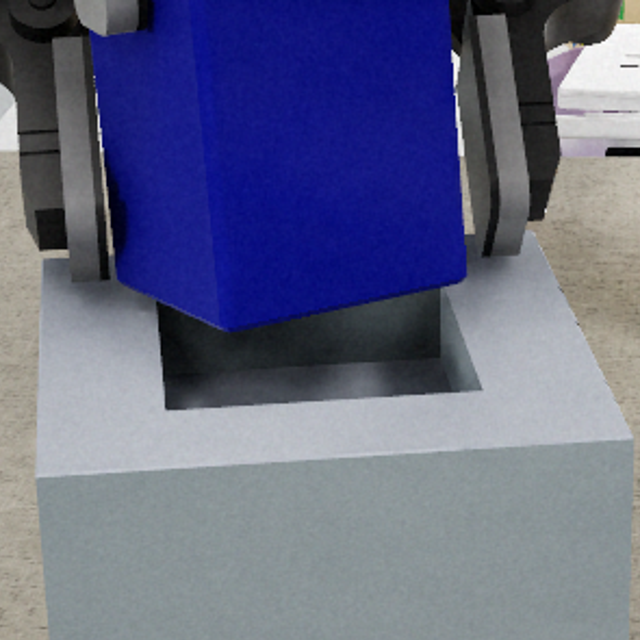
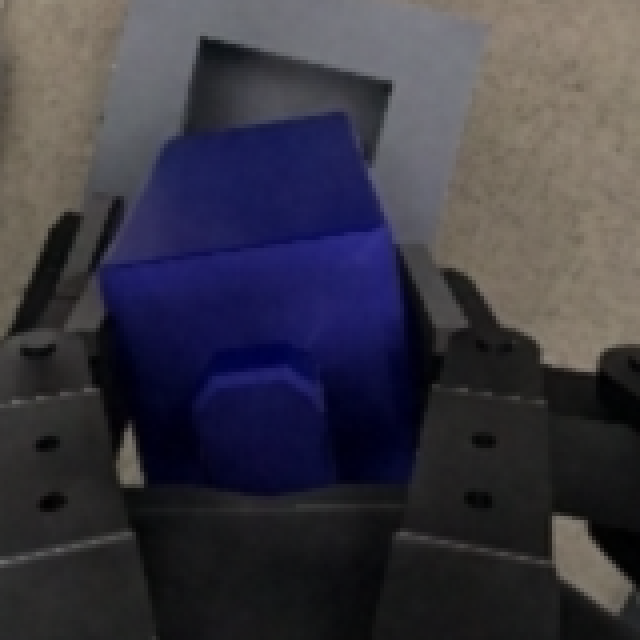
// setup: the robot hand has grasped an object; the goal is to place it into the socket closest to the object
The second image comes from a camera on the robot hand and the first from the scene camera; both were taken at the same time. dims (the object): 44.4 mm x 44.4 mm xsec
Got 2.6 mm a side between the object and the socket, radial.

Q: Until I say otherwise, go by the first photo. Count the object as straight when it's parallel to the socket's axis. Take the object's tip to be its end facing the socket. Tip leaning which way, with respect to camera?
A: Toward the camera.
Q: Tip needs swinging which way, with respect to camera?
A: Away from the camera.
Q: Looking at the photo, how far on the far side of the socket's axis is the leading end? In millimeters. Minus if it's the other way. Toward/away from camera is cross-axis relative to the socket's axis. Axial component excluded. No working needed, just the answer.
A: +12.7
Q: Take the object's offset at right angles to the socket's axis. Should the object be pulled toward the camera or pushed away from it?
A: pulled
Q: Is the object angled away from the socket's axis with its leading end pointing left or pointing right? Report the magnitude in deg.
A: Right, 3 degrees
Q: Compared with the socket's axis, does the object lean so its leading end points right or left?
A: Right
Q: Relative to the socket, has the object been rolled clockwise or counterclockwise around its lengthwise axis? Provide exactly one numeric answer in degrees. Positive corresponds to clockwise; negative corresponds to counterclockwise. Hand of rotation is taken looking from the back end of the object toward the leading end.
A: -23
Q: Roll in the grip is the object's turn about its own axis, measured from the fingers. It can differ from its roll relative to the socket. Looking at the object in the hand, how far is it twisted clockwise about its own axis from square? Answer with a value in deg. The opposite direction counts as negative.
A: -9
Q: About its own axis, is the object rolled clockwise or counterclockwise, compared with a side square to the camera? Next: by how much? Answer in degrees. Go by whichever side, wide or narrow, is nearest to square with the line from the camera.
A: Counterclockwise, 26 degrees
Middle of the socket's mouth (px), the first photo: (311, 340)
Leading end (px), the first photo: (288, 282)
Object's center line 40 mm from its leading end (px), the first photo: (267, 43)
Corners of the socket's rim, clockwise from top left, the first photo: (154, 293), (441, 274), (484, 391), (164, 413)
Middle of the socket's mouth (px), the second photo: (273, 154)
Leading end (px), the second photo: (270, 210)
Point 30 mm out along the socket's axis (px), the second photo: (272, 173)
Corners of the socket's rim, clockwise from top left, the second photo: (200, 34), (394, 81), (345, 272), (155, 226)
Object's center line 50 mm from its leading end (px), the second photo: (268, 301)
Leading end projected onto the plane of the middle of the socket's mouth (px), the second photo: (270, 206)
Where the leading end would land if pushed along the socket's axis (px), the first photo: (289, 310)
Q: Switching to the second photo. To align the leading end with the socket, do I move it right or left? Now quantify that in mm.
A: Right, 0.7 mm
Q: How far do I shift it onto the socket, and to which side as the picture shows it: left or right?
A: 0.7 mm to the right
